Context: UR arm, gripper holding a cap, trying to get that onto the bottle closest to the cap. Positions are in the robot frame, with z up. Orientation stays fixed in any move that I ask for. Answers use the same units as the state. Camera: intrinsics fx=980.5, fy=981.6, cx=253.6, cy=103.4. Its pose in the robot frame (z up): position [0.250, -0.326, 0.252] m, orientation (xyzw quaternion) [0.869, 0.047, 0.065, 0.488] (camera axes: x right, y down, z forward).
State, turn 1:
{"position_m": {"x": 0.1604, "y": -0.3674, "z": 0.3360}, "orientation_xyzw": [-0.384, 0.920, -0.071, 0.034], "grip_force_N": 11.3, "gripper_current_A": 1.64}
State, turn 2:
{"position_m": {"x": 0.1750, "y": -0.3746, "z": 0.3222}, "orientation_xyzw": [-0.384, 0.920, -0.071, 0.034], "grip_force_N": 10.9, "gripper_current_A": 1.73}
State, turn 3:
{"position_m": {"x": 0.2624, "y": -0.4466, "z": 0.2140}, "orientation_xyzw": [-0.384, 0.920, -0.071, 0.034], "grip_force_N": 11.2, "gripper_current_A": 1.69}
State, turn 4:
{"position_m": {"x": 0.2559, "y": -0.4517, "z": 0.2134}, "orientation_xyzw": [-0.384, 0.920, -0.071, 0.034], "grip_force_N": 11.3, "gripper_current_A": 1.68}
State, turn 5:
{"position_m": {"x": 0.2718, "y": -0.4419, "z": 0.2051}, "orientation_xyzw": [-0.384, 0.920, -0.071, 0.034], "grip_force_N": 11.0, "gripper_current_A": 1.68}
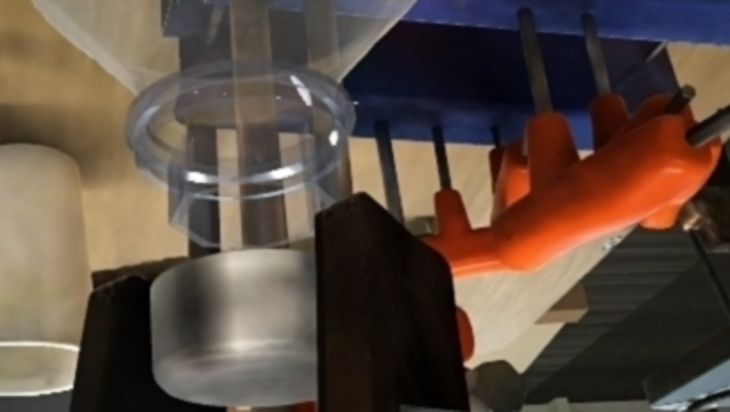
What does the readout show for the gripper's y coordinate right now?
-0.4419

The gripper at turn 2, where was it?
{"x": 0.1750, "y": -0.3746, "z": 0.3222}

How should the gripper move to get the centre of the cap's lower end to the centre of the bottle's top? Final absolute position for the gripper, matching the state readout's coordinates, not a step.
{"x": 0.2717, "y": -0.4379, "z": 0.1970}

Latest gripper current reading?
1.68 A
